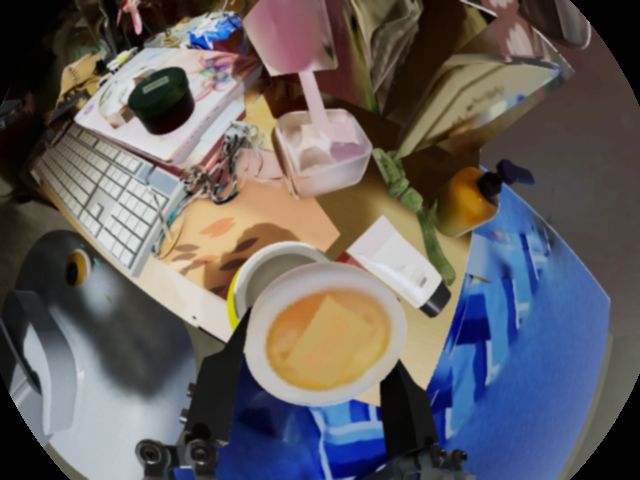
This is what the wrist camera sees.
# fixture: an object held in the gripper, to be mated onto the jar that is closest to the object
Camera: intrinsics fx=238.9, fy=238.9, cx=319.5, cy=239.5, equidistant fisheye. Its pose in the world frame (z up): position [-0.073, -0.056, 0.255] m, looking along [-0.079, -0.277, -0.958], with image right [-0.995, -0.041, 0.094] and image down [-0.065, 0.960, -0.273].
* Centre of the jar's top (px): (290, 297)
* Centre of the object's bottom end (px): (323, 333)
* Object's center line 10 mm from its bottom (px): (328, 345)
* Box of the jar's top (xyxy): [233, 242, 347, 354]
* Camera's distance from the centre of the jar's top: 12.7 cm
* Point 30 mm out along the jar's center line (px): (288, 295)
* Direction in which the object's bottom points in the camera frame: [-0.18, -0.17, 0.97]
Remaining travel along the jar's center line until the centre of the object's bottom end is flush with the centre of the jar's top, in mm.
Unclear when looking along the axis: about 13 to 26 mm. A look from the side would help.
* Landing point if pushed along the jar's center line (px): (320, 329)
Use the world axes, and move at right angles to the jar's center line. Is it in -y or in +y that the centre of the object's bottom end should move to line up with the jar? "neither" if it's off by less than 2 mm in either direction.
-y
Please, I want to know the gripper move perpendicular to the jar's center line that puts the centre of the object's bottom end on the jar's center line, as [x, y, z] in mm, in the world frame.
[16.6, -16.3, 0.0]
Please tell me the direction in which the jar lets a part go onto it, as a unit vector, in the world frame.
[0.00, 0.00, -1.00]
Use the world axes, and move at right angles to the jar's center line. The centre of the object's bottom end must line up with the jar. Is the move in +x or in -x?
+x
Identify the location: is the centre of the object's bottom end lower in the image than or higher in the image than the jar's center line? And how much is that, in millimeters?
17 mm lower
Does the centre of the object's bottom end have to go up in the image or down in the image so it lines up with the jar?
Up
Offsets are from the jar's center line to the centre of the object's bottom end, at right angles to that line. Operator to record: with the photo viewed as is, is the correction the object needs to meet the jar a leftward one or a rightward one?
Leftward
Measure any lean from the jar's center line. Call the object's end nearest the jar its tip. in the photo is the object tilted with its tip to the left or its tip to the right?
left
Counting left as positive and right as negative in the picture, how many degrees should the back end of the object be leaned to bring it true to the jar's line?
6°
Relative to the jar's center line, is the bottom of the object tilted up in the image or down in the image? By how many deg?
26 deg up
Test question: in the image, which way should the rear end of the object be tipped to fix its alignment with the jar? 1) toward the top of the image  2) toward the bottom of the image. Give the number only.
1
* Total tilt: 26 deg
